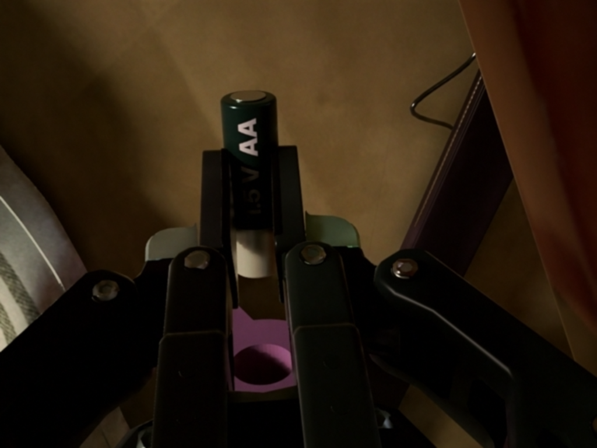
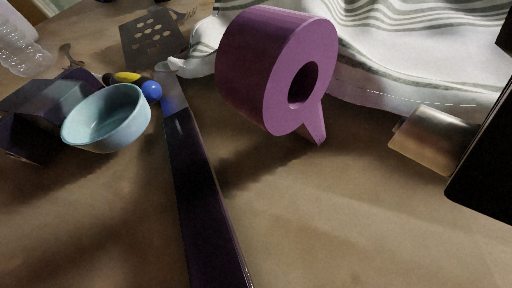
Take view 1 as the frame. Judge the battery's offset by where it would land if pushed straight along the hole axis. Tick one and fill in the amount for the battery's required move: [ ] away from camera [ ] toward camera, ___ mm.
Away from camera, 2.1 mm

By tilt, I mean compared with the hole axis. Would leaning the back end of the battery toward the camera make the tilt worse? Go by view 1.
No
